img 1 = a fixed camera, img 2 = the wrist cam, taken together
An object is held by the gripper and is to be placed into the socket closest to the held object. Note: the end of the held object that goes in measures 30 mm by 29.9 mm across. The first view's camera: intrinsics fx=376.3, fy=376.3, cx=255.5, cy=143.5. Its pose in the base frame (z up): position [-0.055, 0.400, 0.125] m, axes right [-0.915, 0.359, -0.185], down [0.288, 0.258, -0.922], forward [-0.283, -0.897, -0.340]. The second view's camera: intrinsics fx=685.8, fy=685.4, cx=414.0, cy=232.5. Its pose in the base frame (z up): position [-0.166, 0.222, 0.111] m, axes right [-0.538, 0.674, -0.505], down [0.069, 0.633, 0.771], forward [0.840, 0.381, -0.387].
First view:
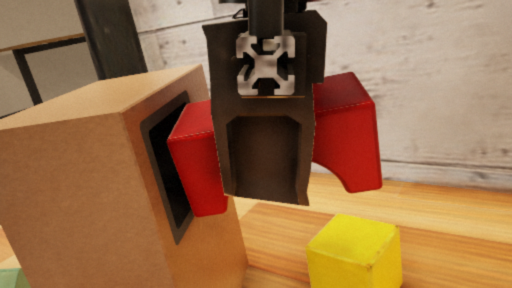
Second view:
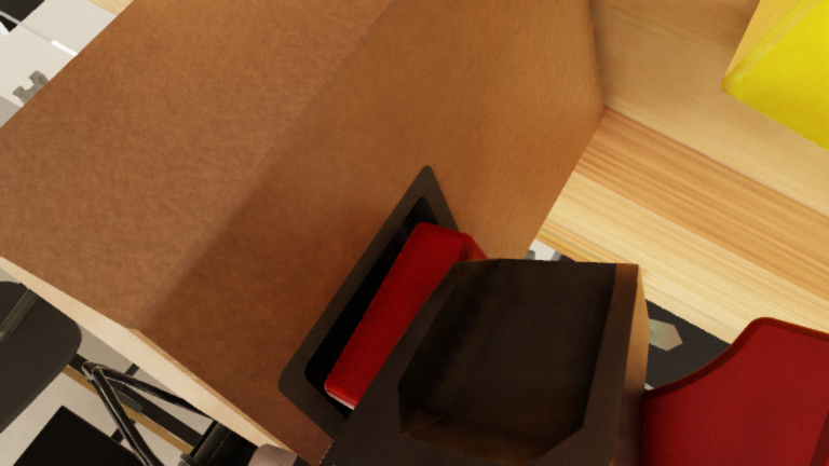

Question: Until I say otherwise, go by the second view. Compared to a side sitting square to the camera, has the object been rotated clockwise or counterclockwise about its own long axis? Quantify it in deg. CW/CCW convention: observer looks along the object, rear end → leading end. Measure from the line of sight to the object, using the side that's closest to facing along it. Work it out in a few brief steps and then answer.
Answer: Across its leading end, its midline runs from (367, 419) to (454, 261)
Square to the camera, that would run from (377, 422) to (447, 255)
So it's rolled about 11° clockwise
=> Clockwise, 11 deg
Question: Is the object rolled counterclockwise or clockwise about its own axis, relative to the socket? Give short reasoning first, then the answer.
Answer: Across its leading end, its midline runs from (367, 419) to (454, 261)
Matched to the socket, that would run from (362, 414) to (458, 267)
So it's rolled about 7° counterclockwise
=> Counterclockwise
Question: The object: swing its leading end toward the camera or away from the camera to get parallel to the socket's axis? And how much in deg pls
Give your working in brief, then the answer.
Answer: If it were straight, the object would be seen about 61° from end-on
It's seen about 55° from end-on
Its rear end leans 61 - 55 = 6° toward the camera, so its leading end points away from the camera
=> Toward, 6 deg
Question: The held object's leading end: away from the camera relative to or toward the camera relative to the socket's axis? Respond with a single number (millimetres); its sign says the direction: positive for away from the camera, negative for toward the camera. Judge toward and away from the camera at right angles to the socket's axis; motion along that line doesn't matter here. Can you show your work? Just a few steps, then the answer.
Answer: The second view: leading end at (412, 337), socket at (402, 330)
The first view: leading end at (189, 158), socket at (182, 161)
Let g be the gap along the axis, d the offset away from the second view's camera, and s the offset downward in the second view
s ≈ 0.4 mm
In the second view it looks 2.1 mm out along the axis: 0.87 g + 0.5 d = 2.1
In the first view it looks 2.5 mm out along the axis: 0.92 g - 0.31 d - 0.25 s = 2.5
Solving: g = 2.7 mm, d = -0.5 mm
=> -0.5
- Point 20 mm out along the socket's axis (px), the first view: (237, 154)
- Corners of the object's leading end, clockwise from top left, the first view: (184, 103), (207, 172), (194, 220), (164, 140)
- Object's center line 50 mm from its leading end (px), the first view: (334, 131)
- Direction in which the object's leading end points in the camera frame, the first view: [-0.97, 0.18, 0.13]
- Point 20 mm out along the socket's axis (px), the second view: (506, 374)
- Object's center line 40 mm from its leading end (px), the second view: (644, 437)
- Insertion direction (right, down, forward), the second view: [-0.81, -0.26, 0.53]
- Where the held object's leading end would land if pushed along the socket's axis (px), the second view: (400, 332)
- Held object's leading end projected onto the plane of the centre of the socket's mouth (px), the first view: (182, 159)
